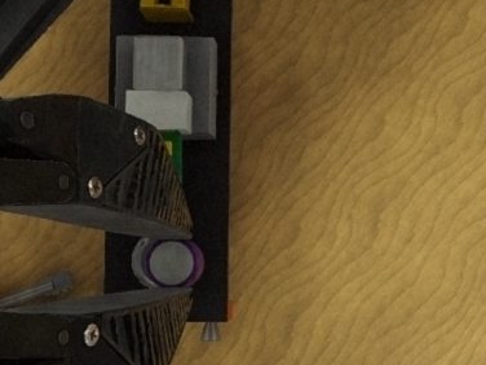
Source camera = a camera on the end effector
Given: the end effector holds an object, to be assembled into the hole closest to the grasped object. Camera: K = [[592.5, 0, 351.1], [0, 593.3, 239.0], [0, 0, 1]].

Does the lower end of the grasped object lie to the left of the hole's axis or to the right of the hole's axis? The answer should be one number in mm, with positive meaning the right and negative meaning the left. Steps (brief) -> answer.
Leading end at [178, 263], hole at [162, 260]
Gap along the axis ≈ 15.8 mm
Pushed straight in, it lands at [188, 263]
Its miss has a component of 26.8 px to the right
Scale that way ≈ 2.65 px/mm
Offset = 26.8 / 2.65 = 10.1 mm
=> 10.1
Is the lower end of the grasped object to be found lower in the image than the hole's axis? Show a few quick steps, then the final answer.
Leading end at [178, 263], hole at [162, 260]
Gap along the axis ≈ 15.8 mm
Pushed straight in, it lands at [188, 263]
Its miss has a component of 2.9 px toward the bottom of the picture
Scale that way ≈ 2.62 px/mm
Offset = 2.9 / 2.62 = 1.1 mm
=> Yes
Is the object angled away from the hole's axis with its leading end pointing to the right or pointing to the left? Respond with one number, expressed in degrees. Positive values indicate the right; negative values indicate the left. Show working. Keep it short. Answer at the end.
Leading end at [178, 263]
10 mm back along its center line: [171, 262]
If it were straight, that would be at [171, 263]
The difference has a component of 0.1 px to the left
At about 2.99 px/mm, that's 0.1 / 2.99 = 0.0 mm
Its rear end leans asin(0.0 / 10) = 0° that way
=> 0
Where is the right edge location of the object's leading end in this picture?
[204, 263]
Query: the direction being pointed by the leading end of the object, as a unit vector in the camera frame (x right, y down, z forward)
[-0.04, 0.05, 1.00]
